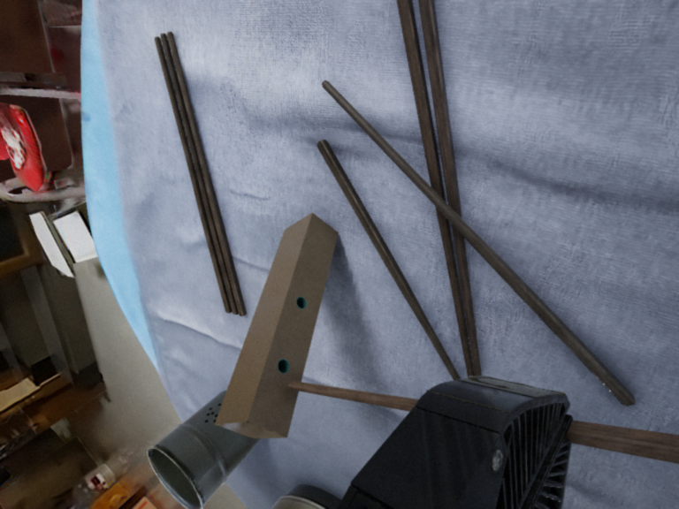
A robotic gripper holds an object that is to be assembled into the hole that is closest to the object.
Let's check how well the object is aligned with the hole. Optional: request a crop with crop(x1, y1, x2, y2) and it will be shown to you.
crop(240, 340, 340, 440)
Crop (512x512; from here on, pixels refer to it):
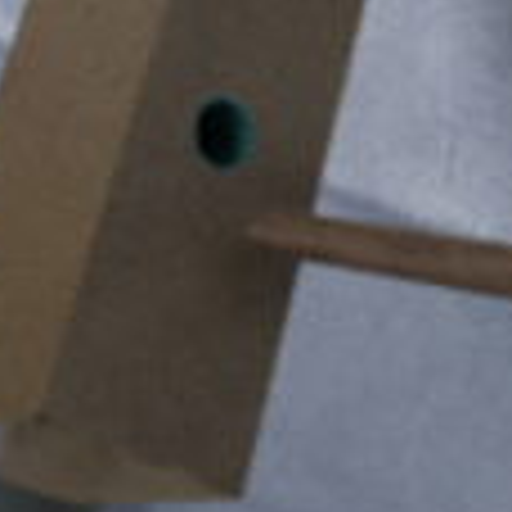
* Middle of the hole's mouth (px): (222, 133)
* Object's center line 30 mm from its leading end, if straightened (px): (443, 196)

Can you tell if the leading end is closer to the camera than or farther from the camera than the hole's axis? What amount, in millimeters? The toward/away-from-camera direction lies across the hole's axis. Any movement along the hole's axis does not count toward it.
0 mm

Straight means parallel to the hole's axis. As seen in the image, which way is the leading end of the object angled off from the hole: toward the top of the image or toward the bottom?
top
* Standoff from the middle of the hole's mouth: 4 mm
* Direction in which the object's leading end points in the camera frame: [-0.77, 0.10, 0.63]
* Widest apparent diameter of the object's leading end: 46 px
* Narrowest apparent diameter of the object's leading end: 31 px

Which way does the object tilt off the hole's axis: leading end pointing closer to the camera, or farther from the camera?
Closer

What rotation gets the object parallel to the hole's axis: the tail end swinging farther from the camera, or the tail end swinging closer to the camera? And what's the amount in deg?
Closer, 5°

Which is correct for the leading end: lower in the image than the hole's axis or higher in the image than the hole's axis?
Lower

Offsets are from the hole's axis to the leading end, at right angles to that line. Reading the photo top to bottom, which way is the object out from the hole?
Toward the bottom
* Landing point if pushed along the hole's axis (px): (234, 233)
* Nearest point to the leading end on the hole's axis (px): (244, 128)
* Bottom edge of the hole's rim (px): (227, 167)
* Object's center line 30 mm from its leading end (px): (471, 265)
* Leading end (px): (256, 229)
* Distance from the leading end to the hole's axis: 10 mm
